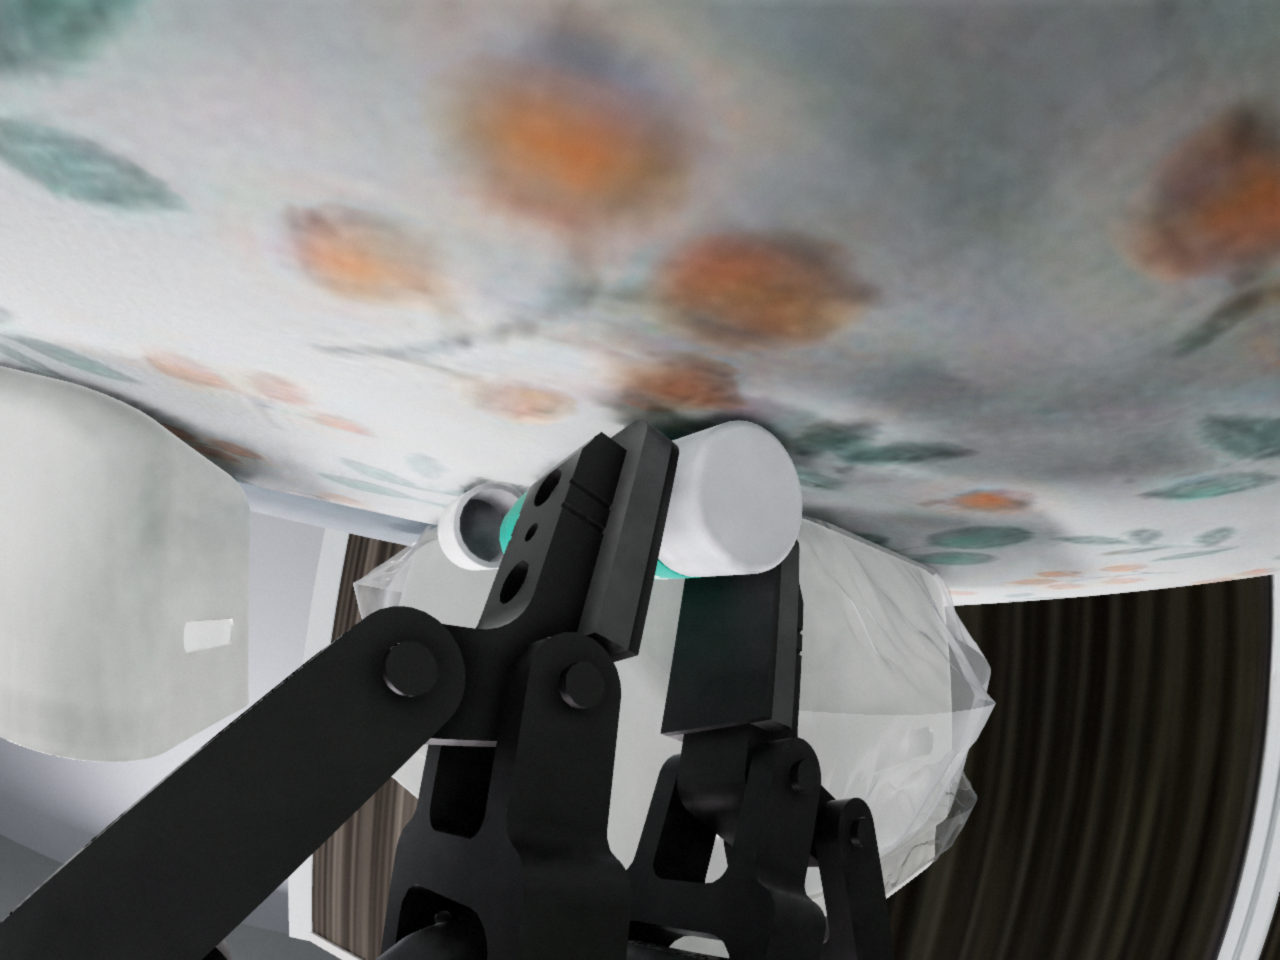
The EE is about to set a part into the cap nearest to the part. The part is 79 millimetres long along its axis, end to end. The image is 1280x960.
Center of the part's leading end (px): [533, 537]
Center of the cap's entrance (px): [495, 525]
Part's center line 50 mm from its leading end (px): [644, 516]
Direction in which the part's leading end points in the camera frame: [-0.57, 0.16, 0.81]
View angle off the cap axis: 16.8 degrees
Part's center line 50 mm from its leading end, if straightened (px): [624, 518]
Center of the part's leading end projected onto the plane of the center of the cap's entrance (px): [516, 541]
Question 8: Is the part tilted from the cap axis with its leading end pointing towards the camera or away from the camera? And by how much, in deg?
Towards, 5.1 degrees
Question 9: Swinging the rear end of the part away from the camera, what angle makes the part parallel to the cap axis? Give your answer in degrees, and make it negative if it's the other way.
-5.1
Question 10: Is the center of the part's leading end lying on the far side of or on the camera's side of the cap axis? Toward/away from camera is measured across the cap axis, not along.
Far side
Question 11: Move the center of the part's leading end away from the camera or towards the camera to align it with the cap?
Towards
